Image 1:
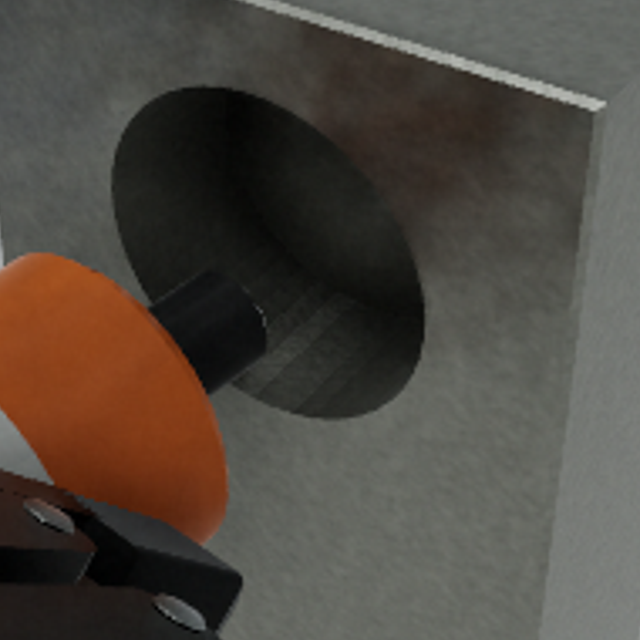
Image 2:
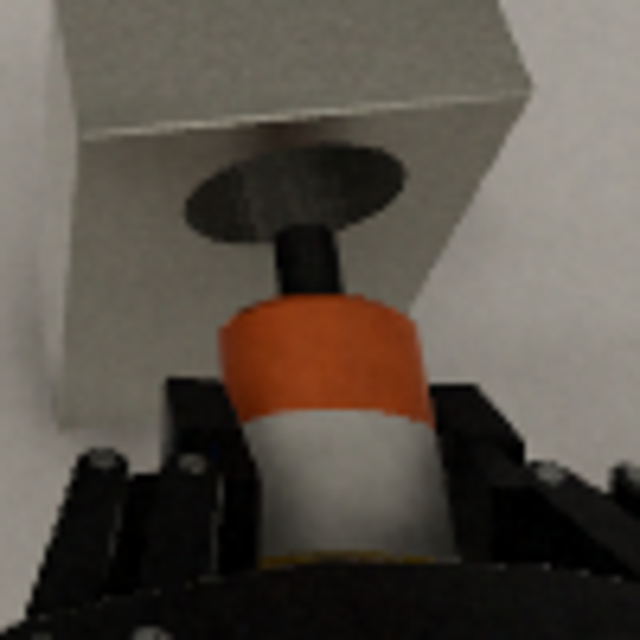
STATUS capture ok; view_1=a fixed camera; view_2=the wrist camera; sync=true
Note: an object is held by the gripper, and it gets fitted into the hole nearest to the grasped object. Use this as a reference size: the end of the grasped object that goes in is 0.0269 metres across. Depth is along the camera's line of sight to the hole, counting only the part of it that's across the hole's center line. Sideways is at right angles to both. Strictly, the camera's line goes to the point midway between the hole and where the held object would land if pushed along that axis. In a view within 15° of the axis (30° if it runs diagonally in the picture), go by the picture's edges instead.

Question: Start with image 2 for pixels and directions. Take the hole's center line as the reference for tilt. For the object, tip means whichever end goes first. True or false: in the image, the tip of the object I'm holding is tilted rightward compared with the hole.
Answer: True
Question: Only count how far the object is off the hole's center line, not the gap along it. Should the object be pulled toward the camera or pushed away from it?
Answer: pulled
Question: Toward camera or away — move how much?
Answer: 3 mm toward the camera.
